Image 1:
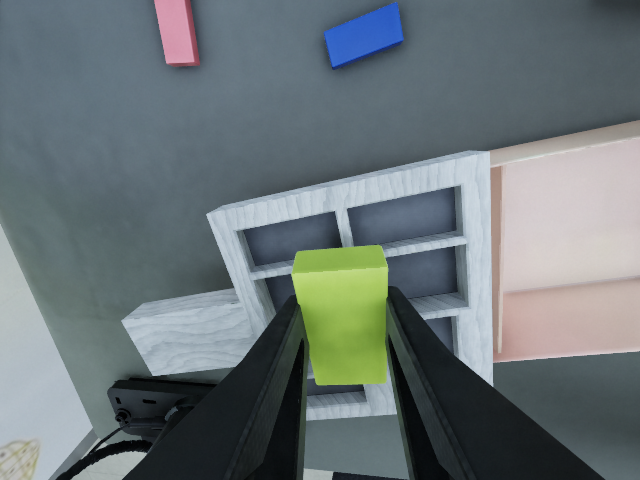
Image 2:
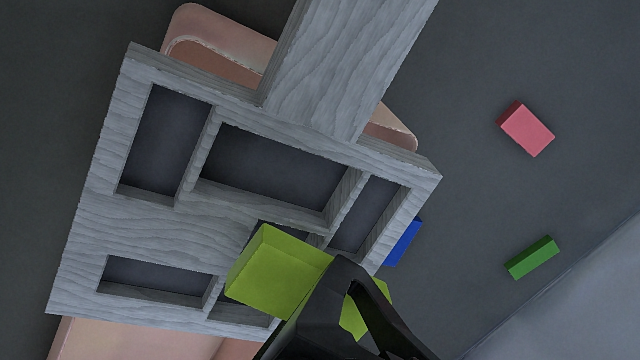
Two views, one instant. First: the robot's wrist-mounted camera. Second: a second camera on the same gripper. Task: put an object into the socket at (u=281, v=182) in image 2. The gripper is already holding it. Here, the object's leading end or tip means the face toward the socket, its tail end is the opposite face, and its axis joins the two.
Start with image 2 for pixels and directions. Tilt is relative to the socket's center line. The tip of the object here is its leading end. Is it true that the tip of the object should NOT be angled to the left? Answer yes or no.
no
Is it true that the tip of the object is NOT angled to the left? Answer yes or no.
yes
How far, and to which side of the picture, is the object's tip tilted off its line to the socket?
8° to the right
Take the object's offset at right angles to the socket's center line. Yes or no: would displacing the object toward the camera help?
Yes
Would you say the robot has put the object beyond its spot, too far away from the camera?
Yes
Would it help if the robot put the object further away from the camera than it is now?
No
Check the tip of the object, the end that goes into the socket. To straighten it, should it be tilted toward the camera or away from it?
Toward the camera
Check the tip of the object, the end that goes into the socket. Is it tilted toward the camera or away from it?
Away from it
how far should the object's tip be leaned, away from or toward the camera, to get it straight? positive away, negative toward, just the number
-6°
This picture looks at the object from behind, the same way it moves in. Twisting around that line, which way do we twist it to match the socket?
Counterclockwise.
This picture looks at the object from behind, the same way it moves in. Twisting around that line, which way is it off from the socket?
Clockwise.
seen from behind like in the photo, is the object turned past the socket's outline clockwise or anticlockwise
clockwise
